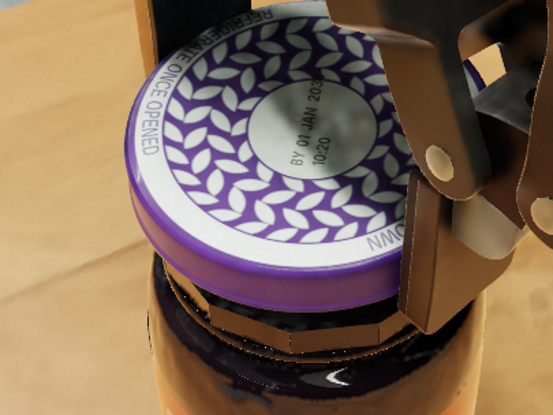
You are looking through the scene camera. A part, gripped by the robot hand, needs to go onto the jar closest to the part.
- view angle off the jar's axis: 41.2°
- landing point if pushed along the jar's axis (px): (316, 205)
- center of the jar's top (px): (317, 202)
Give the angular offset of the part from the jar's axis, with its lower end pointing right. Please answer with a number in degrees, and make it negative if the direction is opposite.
+2.3
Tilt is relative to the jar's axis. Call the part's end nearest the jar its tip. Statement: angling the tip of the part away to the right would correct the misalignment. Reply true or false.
false
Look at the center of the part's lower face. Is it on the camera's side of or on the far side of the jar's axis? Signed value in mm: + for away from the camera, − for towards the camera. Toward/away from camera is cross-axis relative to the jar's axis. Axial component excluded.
-1.0
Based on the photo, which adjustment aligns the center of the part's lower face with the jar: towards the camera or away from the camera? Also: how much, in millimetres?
1.0 mm away
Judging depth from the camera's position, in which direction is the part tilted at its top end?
Toward the camera's position
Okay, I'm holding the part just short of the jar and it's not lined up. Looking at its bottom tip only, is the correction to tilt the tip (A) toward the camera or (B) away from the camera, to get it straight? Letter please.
A
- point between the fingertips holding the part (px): (318, 199)
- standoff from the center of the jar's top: 13.2 mm
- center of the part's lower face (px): (315, 158)
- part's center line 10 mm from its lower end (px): (312, 121)
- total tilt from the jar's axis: 3.6°
